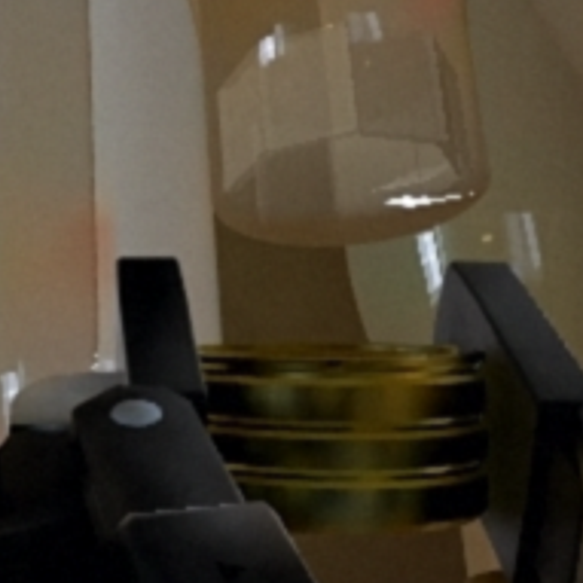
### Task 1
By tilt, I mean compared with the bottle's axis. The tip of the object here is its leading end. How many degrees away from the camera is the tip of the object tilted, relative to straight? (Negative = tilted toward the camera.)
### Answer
-20.9°
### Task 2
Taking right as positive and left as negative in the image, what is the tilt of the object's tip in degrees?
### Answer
5.2°
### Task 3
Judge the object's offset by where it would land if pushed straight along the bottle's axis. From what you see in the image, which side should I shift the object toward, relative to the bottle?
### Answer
The right
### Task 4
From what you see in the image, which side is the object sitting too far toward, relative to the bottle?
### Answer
The left
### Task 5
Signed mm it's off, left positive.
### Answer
4.3 mm
